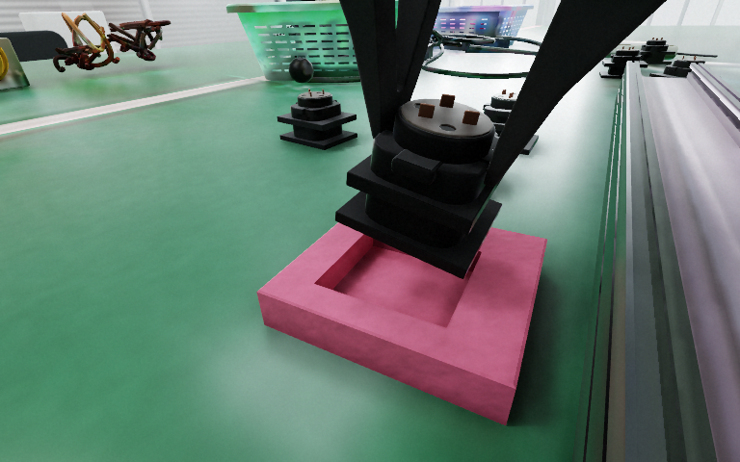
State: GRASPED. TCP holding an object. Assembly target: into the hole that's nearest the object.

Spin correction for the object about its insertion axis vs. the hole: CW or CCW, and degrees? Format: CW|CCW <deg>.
CCW 2.0
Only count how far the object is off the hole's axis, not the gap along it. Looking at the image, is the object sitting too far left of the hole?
No
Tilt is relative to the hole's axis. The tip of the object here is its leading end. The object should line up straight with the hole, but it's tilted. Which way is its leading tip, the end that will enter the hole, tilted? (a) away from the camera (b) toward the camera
a
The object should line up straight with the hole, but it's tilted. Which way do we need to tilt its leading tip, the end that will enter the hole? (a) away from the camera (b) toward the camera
b
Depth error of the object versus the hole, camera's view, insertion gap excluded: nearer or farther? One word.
farther
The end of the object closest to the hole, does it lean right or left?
It leans left.
